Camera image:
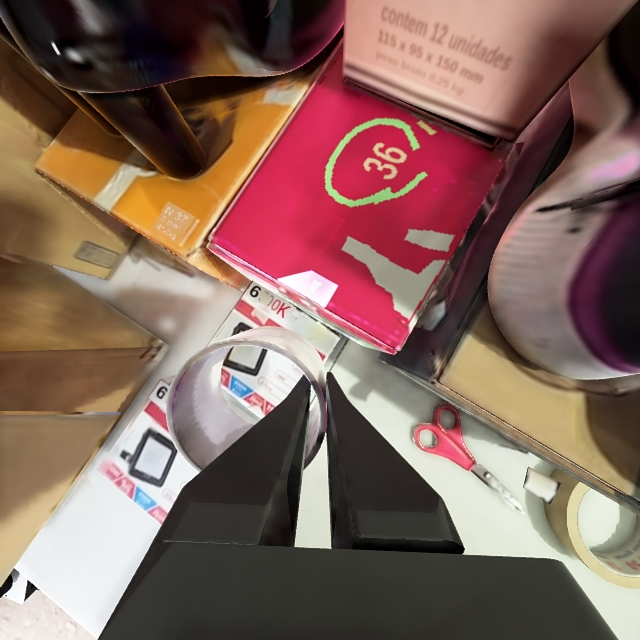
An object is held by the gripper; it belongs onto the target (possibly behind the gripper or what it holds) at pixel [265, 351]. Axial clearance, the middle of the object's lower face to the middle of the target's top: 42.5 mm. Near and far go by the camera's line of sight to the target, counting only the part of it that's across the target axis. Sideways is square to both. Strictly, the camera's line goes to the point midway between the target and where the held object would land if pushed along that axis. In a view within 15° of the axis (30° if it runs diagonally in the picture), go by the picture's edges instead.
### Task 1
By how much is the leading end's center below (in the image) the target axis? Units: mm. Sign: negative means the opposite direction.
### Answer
23.4
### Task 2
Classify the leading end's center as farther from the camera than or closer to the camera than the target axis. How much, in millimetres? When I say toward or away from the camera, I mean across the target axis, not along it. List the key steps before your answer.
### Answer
Leading end at (271, 380), target at (265, 351)
Gap along the axis ≈ 42.5 mm
Pushed straight on, it lands at (284, 370)
Its miss has a component of 11.4 px closer to the camera
Scale that way ≈ 1.05 px/mm
Offset = 11.4 / 1.05 = 10.9 mm
Answer: Closer, 10.9 mm
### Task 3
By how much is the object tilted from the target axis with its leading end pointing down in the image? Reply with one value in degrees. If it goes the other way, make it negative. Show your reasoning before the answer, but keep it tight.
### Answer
Leading end at (271, 380)
30 mm back along its center line: (256, 403)
If it were straight, that would be at (254, 391)
The difference has a component of 11.2 px down in the image
At about 1.82 px/mm, that's 11.2 / 1.82 = 6.2 mm
Its rear end leans asin(6.2 / 30) = 12° that way, so its leading end points up in the image
Answer: -12
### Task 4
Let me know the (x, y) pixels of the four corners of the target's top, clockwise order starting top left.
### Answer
(252, 277), (342, 335), (279, 433), (190, 367)
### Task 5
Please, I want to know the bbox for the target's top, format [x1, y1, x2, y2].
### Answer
[190, 277, 342, 433]
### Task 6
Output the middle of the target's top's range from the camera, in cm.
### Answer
18.9 cm
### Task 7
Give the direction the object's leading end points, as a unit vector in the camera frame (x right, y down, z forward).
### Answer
[0.02, -0.10, 0.99]
